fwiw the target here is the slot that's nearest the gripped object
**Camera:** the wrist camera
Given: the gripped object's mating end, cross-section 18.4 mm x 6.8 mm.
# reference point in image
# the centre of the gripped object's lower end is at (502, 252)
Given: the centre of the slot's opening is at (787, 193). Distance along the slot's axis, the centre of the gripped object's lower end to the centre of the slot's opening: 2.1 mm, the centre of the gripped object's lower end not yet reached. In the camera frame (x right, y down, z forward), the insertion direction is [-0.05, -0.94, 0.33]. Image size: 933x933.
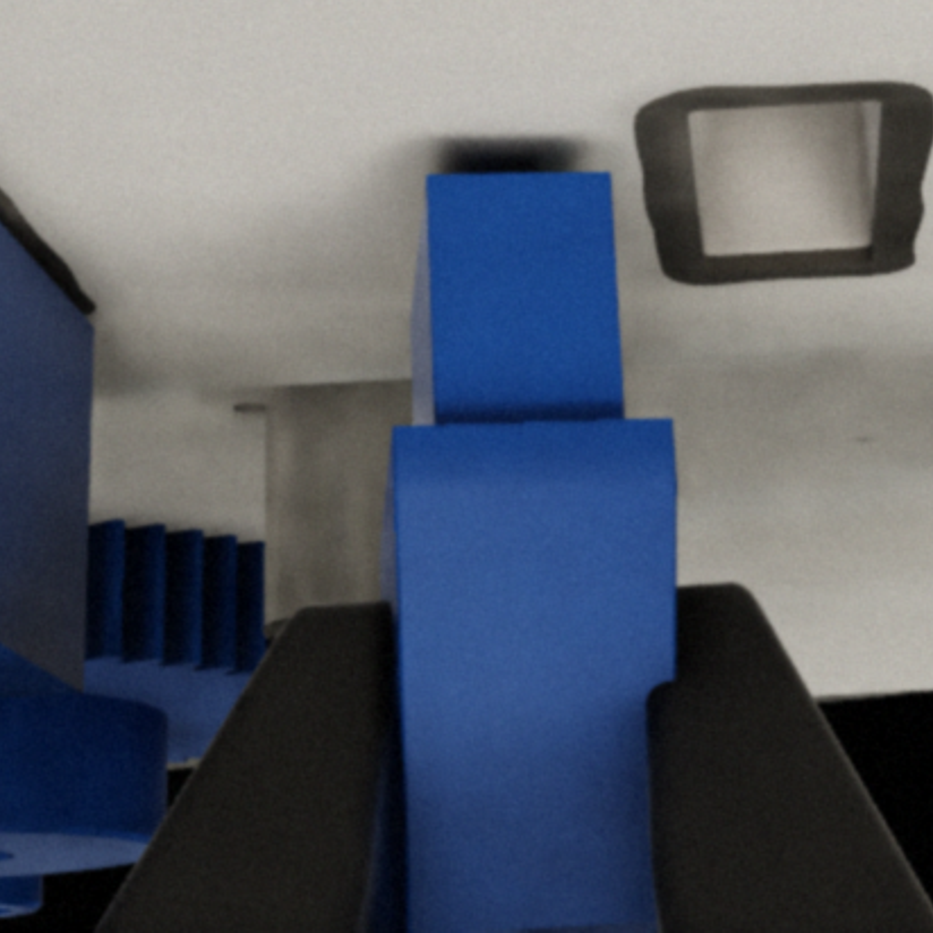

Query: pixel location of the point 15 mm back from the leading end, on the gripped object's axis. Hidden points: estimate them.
(518, 626)
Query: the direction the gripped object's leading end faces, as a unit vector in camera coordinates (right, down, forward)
[-0.07, -0.94, 0.32]
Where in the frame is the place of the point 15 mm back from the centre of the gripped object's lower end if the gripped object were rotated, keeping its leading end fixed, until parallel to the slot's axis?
(511, 626)
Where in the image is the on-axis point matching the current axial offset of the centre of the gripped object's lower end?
(790, 242)
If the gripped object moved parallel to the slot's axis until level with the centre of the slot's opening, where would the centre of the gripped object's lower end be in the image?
(501, 203)
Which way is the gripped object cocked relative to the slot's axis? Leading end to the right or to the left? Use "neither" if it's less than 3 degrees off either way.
neither
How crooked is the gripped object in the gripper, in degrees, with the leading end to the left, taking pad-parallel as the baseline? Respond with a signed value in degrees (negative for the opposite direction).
0.2
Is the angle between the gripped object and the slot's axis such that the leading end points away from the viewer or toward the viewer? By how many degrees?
0.4 degrees toward
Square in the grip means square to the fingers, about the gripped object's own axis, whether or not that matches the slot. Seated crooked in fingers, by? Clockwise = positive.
+8.6°
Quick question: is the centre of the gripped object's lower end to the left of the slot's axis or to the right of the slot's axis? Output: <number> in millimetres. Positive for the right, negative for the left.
-11.5
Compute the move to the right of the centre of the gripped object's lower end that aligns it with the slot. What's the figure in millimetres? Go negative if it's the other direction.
11.5
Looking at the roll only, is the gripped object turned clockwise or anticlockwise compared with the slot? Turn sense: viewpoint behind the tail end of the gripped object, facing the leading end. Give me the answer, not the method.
Clockwise
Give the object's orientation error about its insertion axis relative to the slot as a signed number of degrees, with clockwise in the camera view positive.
9.8°
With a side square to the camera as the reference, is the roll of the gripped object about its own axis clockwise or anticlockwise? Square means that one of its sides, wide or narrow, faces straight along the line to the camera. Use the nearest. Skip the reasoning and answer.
Clockwise
